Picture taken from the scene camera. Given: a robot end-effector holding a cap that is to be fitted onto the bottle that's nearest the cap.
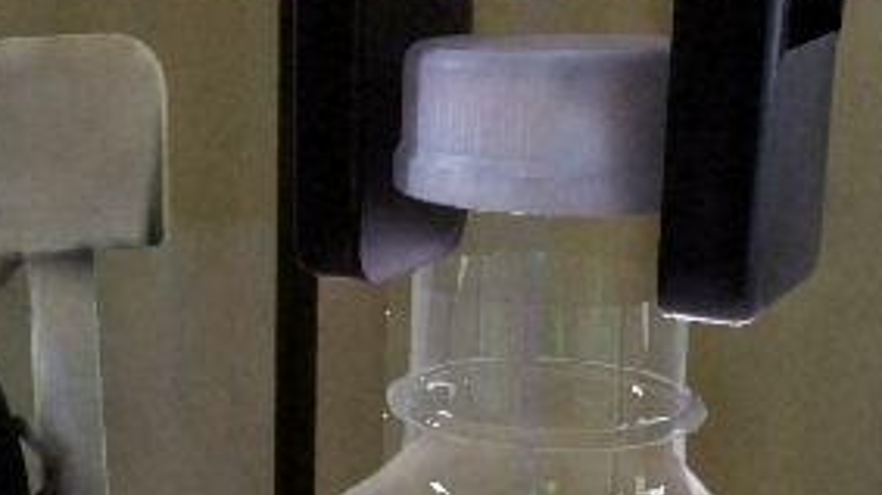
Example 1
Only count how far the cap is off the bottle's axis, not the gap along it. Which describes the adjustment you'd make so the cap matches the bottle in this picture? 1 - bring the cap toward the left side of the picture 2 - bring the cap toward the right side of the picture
1
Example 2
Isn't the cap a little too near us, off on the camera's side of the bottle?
Yes
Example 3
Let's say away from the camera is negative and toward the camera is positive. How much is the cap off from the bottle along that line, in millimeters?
+2 mm
